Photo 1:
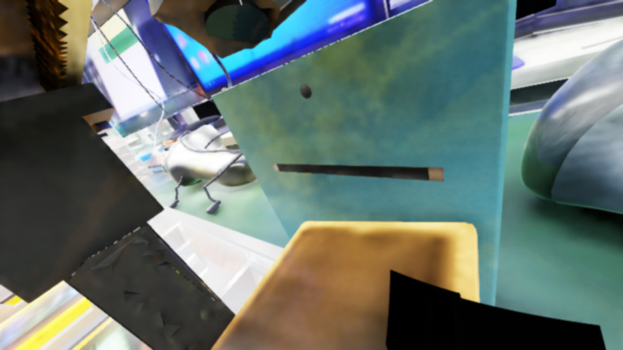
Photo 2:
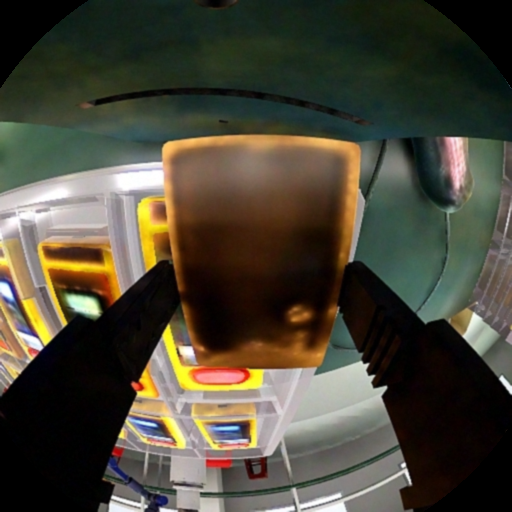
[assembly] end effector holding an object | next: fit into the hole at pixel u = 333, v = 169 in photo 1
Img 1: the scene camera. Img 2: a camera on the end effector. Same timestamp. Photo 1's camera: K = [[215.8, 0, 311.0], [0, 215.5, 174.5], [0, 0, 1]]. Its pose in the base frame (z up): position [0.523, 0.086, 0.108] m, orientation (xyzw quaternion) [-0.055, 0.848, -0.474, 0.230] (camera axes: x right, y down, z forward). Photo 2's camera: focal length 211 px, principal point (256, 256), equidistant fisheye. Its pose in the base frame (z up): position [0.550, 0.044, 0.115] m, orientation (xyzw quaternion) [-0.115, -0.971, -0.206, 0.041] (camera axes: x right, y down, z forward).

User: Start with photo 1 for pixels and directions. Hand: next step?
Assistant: Tilt the object's rear end 4.6° left and 4.0° to the far side, pivoting on its leading end. Twist it 8.6° clockwise, as seen from its rear end. Move the object 19 mm left and 6 mm to the near side. Then slide it straight in.
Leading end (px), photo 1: (368, 223)
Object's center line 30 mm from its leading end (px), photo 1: (326, 319)
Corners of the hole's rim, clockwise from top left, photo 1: (276, 163), (428, 167), (429, 179), (279, 171)
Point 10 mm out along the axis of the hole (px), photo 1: (316, 188)
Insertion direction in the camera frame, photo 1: [0.57, -0.56, 0.60]
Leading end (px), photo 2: (261, 135)
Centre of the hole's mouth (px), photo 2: (221, 92)
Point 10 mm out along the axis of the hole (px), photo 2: (215, 141)
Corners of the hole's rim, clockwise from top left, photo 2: (85, 102), (362, 119), (353, 121), (94, 105)
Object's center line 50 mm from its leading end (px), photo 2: (260, 299)
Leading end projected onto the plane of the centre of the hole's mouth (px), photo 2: (263, 118)
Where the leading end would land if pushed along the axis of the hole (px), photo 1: (374, 213)
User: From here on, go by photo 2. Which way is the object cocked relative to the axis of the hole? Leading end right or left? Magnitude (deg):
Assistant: Left, 6.0°
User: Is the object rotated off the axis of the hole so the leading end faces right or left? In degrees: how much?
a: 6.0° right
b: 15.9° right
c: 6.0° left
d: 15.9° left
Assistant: c
